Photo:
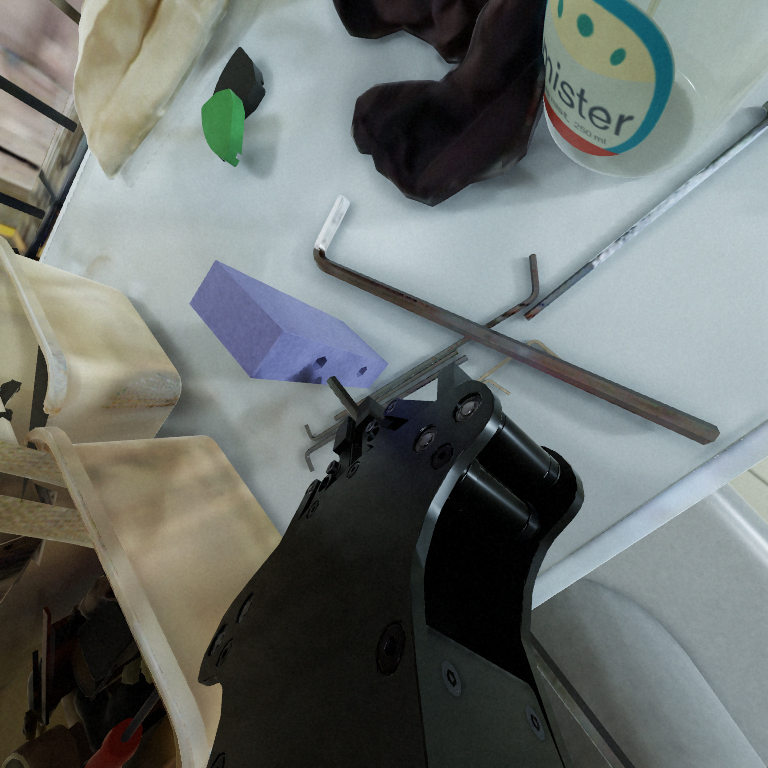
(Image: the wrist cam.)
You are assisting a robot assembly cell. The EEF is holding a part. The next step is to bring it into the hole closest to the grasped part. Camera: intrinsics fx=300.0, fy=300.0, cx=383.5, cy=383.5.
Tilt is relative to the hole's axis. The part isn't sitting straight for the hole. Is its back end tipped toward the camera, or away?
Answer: Toward
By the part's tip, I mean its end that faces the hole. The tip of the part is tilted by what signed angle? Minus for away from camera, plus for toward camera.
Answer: -5°
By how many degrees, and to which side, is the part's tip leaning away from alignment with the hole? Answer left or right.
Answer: 6 degrees, right
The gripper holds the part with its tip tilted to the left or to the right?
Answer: The tip is tilted to the right.
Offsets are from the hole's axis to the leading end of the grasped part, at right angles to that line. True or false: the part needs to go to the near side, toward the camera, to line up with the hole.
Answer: True
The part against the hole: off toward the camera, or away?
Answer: away
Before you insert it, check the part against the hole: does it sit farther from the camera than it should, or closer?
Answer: Farther
